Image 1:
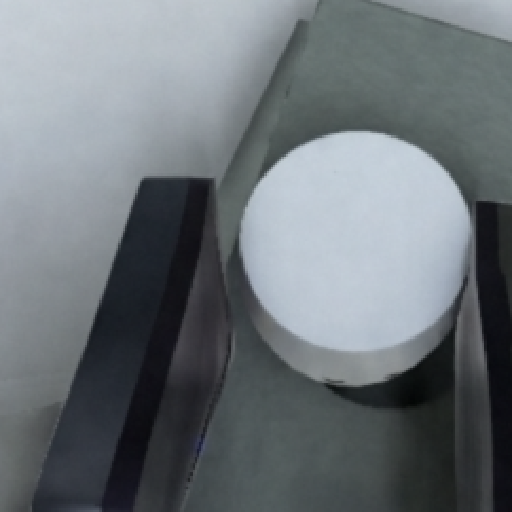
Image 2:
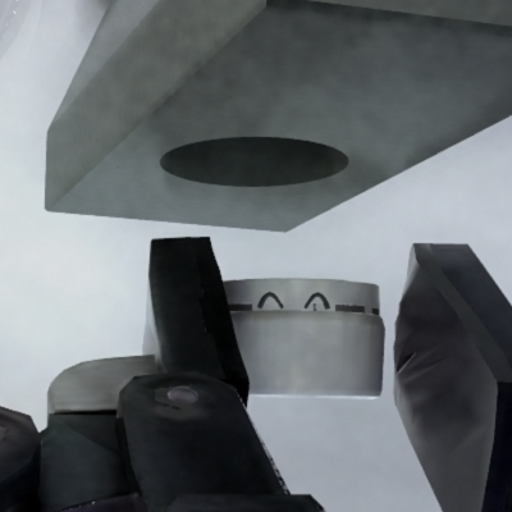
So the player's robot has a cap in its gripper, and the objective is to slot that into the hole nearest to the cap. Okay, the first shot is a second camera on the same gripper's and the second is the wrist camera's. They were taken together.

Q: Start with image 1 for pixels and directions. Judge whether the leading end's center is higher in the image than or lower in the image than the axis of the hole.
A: Lower
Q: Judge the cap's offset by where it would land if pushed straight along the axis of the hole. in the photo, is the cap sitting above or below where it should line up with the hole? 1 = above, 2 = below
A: 2
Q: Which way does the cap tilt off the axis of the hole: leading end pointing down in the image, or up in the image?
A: Down
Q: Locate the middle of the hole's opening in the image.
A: (390, 300)
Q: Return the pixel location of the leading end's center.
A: (353, 281)
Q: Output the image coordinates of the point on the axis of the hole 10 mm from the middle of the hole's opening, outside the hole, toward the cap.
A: (396, 282)
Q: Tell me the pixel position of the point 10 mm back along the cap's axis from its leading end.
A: (357, 248)
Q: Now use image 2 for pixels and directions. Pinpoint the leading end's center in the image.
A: (291, 285)
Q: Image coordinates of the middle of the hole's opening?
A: (253, 163)
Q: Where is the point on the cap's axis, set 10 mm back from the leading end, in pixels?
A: (291, 367)
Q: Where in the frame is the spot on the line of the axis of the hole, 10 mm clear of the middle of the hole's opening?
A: (252, 242)
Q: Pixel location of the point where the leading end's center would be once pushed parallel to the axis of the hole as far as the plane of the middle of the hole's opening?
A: (292, 161)
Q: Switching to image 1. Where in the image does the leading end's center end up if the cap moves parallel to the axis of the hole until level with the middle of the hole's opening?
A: (348, 310)
